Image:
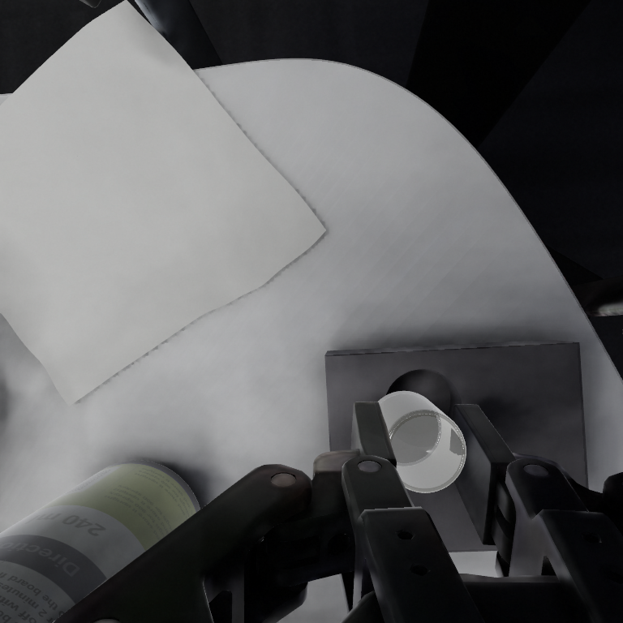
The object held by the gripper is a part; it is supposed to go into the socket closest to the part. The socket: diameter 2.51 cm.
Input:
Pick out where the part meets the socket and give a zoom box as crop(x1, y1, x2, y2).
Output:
crop(320, 350, 500, 530)
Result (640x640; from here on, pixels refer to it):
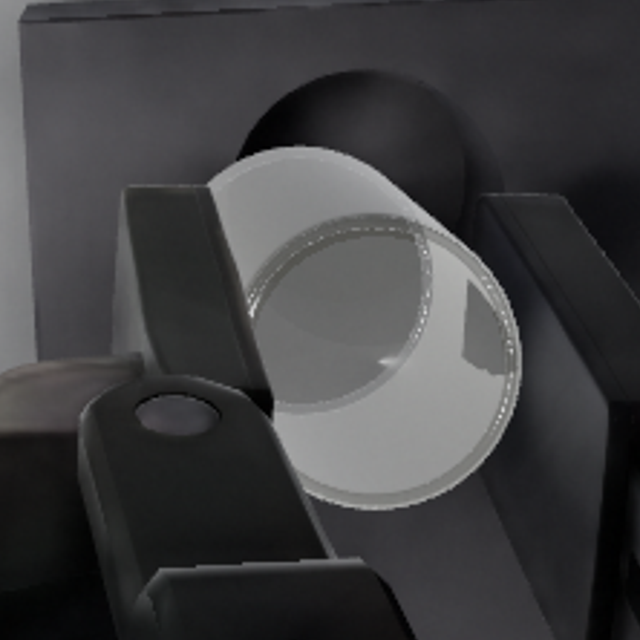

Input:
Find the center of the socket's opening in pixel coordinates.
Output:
[366, 208]

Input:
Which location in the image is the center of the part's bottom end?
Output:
[299, 280]

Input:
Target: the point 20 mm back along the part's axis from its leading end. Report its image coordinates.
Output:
[340, 324]

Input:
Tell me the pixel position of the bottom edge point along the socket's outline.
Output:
[366, 346]

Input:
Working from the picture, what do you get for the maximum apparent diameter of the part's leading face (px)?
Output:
268 px

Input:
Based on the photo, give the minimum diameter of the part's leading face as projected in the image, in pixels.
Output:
264 px

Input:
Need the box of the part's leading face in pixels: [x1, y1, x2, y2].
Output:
[167, 147, 432, 413]

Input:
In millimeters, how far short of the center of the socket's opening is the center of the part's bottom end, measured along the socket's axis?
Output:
Unclear when looking along the axis: about 0 to 8 mm. A look from the side would help.

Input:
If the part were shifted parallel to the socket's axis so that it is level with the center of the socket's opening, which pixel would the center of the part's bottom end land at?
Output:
[297, 275]

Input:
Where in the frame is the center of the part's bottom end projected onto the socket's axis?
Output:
[369, 211]

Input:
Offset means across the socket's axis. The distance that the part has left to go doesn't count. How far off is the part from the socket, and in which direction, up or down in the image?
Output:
6 mm down

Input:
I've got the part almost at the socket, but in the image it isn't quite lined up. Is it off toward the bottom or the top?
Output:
bottom

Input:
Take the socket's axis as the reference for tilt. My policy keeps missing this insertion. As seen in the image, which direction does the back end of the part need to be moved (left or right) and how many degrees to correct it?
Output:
Left, 3.6 degrees

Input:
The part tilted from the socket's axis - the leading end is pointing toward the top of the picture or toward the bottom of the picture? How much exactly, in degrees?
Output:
down, 0.3°

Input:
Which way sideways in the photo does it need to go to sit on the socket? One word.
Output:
right

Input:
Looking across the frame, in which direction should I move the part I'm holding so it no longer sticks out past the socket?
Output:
To the right.
